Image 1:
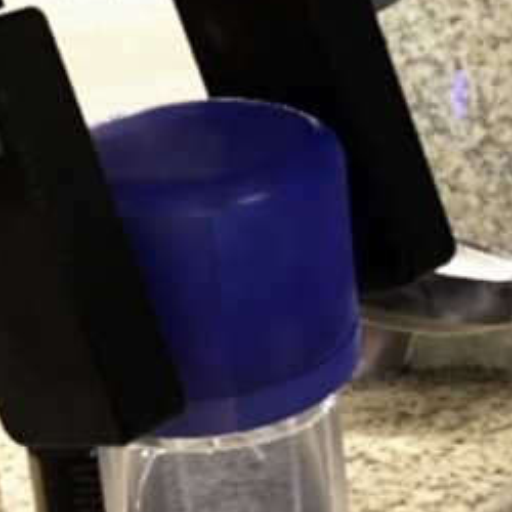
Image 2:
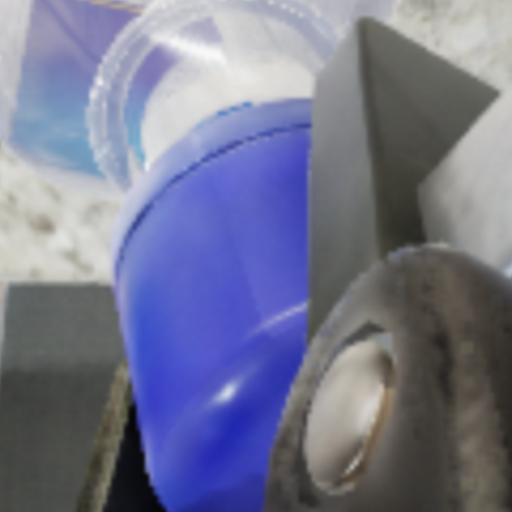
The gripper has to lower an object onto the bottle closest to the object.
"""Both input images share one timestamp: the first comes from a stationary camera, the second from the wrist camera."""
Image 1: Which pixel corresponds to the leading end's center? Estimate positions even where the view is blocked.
(209, 360)
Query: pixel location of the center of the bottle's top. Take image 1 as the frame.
(217, 409)
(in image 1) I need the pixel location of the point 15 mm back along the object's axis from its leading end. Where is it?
(192, 223)
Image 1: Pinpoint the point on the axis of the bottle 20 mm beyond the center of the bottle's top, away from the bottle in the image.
(195, 218)
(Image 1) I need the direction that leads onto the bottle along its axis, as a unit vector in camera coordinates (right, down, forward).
[0.10, 0.96, 0.27]
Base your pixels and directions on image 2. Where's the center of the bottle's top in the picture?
(264, 198)
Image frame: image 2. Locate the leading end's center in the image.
(275, 232)
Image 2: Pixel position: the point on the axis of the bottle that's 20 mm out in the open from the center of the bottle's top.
(315, 330)
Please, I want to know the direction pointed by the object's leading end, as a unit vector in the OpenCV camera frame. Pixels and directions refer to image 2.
[-0.29, -0.58, 0.76]
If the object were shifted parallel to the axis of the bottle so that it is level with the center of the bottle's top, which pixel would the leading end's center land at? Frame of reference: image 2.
(263, 202)
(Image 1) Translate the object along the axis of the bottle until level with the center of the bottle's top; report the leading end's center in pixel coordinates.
(215, 410)
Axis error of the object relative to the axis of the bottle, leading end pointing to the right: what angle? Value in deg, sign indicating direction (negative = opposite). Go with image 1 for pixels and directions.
1
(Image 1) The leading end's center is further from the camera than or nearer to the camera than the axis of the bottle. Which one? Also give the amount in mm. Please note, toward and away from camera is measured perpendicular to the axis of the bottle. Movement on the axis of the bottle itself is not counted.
Nearer, 0.3 mm
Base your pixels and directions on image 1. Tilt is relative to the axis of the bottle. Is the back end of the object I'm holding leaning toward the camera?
Yes.
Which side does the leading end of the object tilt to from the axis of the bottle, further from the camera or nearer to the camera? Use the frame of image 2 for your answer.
Nearer
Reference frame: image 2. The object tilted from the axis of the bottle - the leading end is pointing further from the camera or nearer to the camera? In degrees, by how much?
Nearer, 10 degrees
